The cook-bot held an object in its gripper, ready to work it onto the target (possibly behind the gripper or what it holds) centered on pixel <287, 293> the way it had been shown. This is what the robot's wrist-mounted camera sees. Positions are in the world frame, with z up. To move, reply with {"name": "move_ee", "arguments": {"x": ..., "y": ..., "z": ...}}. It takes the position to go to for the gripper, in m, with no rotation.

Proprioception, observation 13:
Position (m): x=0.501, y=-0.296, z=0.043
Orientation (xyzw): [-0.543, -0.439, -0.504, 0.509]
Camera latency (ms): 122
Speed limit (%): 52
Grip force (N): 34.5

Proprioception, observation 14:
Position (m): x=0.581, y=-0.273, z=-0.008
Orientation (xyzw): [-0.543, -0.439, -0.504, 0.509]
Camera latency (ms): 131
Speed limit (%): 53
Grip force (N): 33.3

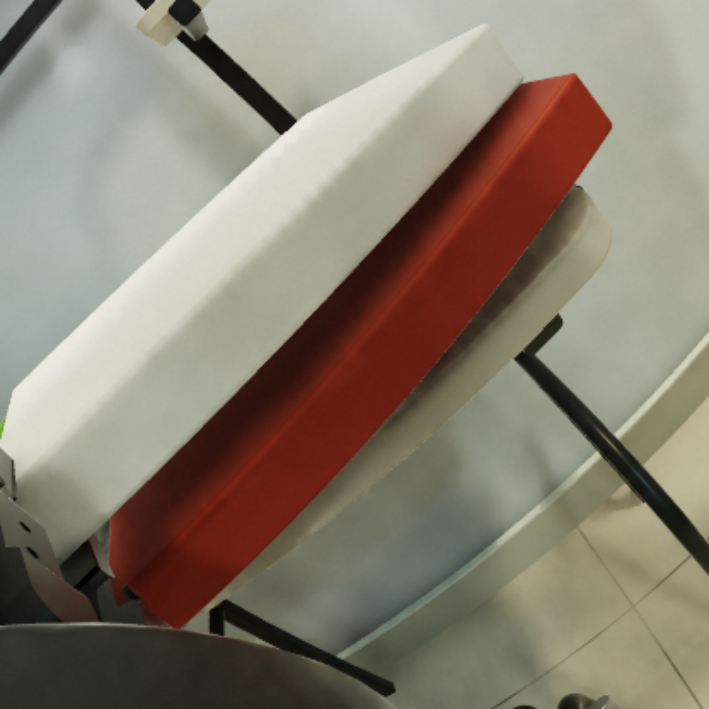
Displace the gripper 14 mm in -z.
{"name": "move_ee", "arguments": {"x": 0.581, "y": -0.273, "z": -0.022}}
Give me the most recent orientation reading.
[-0.543, -0.439, -0.504, 0.509]
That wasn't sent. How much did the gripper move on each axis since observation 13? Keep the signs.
x=0.080, y=0.023, z=-0.051
